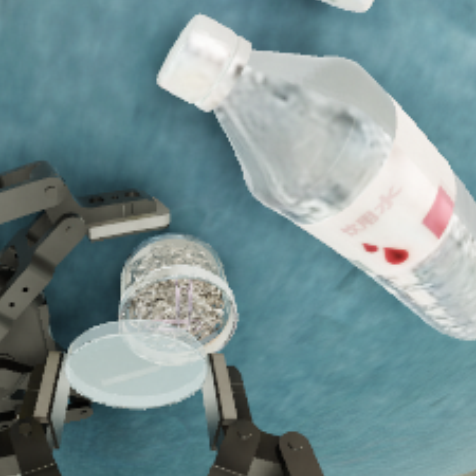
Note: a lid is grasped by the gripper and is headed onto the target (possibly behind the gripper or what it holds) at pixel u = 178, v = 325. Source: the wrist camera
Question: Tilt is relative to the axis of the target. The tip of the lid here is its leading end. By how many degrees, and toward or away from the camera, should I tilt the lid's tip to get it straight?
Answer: 10.1 degrees, away from the camera.

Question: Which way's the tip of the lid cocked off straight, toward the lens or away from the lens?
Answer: Toward

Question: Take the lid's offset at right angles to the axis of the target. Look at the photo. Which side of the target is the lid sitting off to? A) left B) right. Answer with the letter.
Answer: A

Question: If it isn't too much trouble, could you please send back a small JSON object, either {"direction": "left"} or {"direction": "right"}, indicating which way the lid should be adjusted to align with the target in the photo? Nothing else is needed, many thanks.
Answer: {"direction": "right"}
